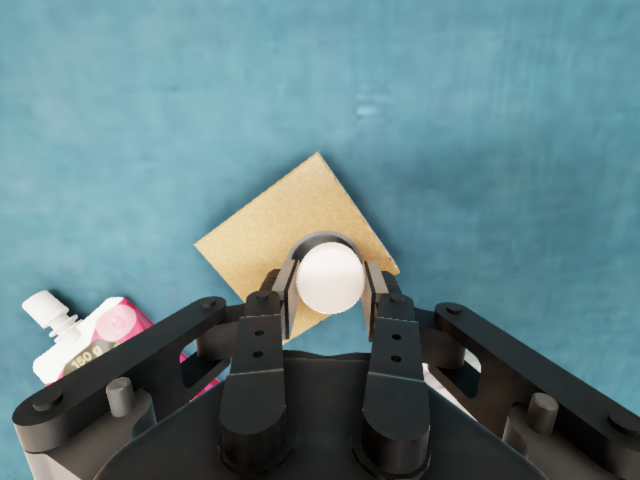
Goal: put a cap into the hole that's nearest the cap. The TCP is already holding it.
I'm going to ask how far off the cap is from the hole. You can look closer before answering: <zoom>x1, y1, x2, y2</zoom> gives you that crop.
<zoom>260, 180, 410, 330</zoom>
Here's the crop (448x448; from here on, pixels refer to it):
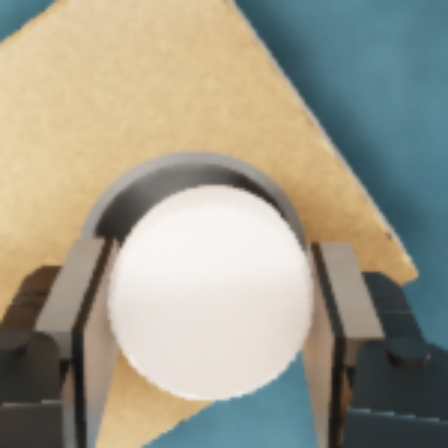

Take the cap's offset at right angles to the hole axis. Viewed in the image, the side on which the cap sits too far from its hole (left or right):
Right

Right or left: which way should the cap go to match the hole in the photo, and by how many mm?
Left, 3.3 mm

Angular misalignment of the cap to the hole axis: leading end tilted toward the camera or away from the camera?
away

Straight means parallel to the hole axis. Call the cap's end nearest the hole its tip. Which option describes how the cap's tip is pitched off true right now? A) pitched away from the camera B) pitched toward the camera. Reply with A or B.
A

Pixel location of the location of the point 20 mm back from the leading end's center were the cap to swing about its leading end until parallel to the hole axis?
(210, 327)

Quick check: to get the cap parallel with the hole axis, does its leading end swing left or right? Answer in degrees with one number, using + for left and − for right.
0.6

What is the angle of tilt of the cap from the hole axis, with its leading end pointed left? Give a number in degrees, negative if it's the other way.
-0.6

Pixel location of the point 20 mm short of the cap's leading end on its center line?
(209, 302)

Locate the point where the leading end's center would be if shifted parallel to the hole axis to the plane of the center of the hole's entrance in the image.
(209, 262)

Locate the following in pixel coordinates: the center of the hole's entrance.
(191, 260)

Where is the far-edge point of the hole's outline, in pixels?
(191, 353)

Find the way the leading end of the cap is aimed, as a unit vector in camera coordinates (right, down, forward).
[0.03, -0.11, 0.99]

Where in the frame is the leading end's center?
(209, 275)
